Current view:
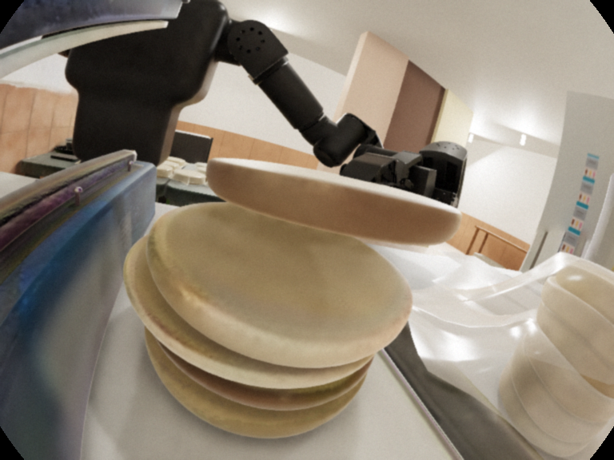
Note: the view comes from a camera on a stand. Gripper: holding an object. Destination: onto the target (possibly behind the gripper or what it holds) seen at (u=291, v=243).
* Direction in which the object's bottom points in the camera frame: [-0.18, 0.95, 0.26]
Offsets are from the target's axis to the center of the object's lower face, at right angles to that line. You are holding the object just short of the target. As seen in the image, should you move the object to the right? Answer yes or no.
No
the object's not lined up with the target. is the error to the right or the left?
to the right
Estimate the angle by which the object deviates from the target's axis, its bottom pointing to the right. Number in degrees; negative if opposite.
7
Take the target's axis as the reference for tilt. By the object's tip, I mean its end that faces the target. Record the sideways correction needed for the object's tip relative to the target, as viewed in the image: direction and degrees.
Left, 7°
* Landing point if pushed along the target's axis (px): (314, 238)
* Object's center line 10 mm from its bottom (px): (329, 186)
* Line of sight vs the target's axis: 70°
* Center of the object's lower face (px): (326, 202)
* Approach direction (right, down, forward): [-0.30, 0.91, 0.28]
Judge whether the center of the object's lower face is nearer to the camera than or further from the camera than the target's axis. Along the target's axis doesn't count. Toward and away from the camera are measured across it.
Further
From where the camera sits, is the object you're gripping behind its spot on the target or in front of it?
Behind
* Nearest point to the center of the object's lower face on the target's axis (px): (304, 202)
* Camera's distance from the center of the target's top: 13.9 cm
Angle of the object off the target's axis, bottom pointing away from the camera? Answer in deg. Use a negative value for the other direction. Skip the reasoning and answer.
-1
